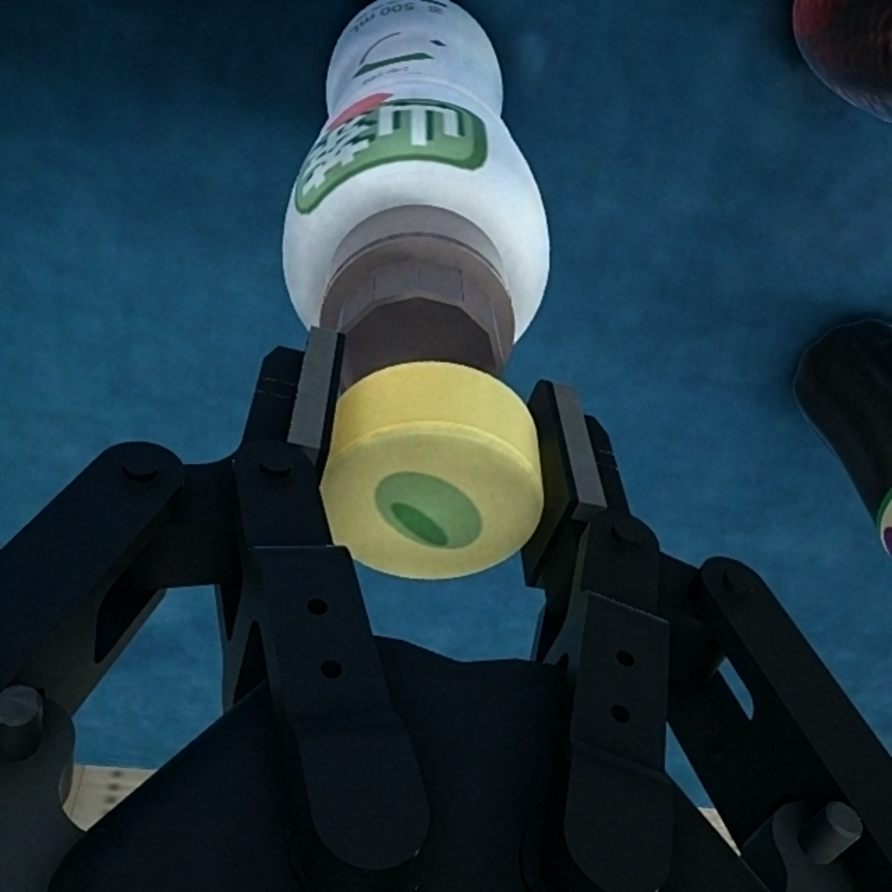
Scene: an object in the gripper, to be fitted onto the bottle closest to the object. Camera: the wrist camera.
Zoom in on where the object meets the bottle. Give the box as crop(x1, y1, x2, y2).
crop(260, 230, 620, 590)
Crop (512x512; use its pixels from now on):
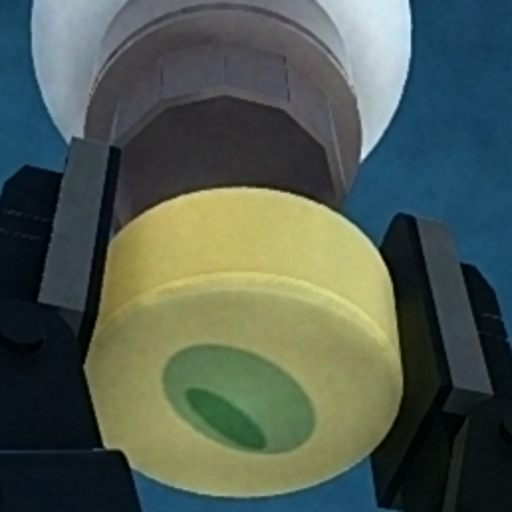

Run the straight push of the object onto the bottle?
Not yet. Tilt the object's rear end 8° towards the camera, pivoting on its leading end. Move the object 2.2 mm left and 6.1 mm towards the camera. Then slide it straight on.

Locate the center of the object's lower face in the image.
[241, 300]

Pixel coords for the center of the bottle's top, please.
[223, 196]

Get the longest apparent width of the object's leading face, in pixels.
302 px

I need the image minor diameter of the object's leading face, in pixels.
219 px

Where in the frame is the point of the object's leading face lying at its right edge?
[392, 300]

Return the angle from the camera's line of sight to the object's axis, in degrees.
44°

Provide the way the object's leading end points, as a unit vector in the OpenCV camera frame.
[0.00, -0.69, 0.72]

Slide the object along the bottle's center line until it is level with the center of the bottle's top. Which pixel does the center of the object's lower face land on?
[239, 232]
